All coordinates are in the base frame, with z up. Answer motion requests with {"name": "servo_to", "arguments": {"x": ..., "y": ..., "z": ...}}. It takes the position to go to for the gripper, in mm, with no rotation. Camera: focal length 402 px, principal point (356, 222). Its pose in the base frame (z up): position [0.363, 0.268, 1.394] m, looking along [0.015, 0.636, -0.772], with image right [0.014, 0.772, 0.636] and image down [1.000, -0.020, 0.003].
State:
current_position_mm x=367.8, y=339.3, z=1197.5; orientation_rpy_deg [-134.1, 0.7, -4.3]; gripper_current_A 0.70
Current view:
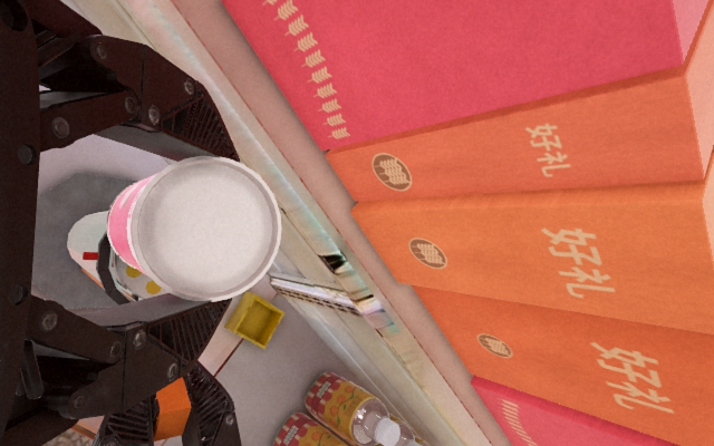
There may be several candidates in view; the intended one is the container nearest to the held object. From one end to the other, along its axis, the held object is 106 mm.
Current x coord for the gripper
367.8 mm
